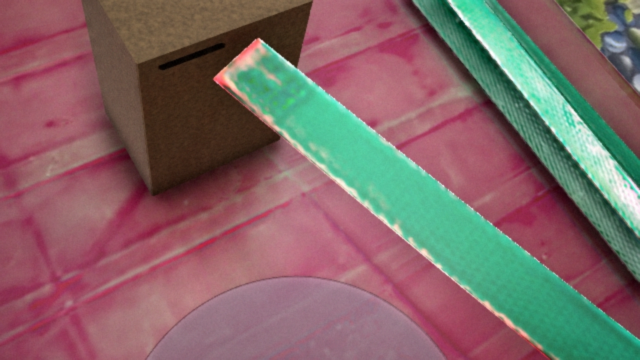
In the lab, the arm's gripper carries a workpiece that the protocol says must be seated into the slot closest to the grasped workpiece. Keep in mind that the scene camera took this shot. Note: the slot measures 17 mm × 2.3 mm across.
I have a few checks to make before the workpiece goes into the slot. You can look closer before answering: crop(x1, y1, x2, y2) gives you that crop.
crop(80, 0, 370, 290)
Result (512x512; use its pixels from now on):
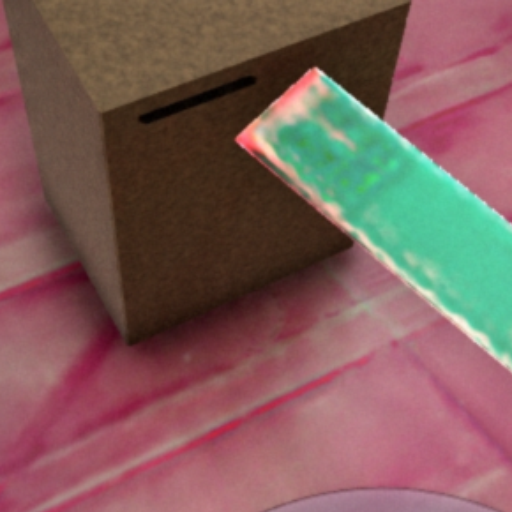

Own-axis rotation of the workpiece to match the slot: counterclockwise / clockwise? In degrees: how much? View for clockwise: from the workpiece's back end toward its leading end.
7° clockwise

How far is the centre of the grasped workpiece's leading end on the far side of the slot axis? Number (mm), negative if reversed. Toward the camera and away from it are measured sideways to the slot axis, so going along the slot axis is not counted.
2.5

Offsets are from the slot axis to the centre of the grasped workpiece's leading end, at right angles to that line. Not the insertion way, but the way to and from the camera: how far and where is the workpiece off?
2.5 mm too far from the camera

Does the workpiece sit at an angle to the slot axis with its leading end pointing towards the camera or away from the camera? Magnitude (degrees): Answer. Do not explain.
5° towards
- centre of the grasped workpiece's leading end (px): (275, 102)
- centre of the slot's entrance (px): (199, 99)
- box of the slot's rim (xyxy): [138, 76, 256, 123]
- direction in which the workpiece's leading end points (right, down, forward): [-0.76, -0.62, 0.20]
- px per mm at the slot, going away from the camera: 4.3
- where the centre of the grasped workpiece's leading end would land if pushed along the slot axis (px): (257, 75)
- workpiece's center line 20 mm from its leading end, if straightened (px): (352, 219)
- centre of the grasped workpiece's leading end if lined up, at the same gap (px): (216, 127)
